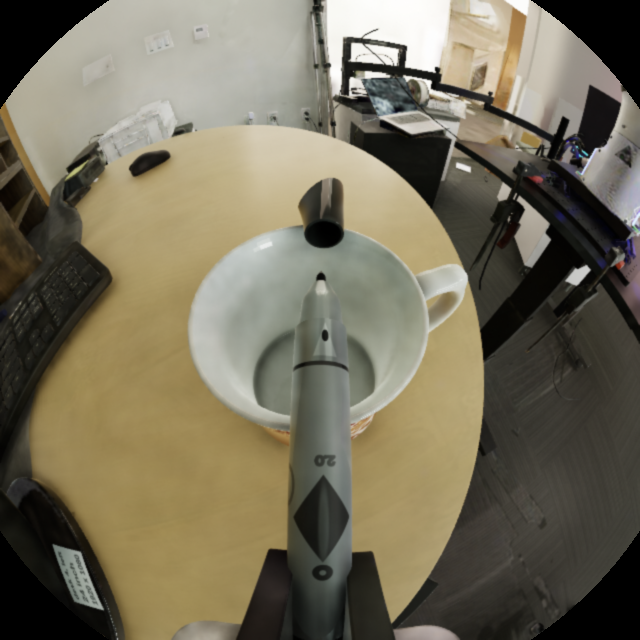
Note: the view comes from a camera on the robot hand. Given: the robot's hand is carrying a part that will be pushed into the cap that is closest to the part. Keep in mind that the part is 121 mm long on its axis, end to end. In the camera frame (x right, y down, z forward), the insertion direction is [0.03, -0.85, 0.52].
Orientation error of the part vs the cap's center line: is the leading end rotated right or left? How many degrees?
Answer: Left, 1°
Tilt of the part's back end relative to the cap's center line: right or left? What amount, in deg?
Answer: Right, 1°
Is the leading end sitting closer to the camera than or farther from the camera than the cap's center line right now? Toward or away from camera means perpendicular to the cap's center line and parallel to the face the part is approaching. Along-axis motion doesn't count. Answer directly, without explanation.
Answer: Closer
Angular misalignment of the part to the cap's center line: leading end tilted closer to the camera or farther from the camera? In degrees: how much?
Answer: Farther, 1°
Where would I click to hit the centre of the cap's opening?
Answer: (324, 234)
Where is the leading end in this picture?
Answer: (321, 270)
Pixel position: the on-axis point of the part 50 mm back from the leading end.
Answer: (320, 420)
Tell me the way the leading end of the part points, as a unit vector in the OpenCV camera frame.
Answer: [0.01, -0.85, 0.53]
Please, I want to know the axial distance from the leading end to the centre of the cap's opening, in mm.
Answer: 22 mm
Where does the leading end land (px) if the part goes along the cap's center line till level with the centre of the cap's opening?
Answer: (322, 230)
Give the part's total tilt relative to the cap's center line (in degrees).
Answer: 1°
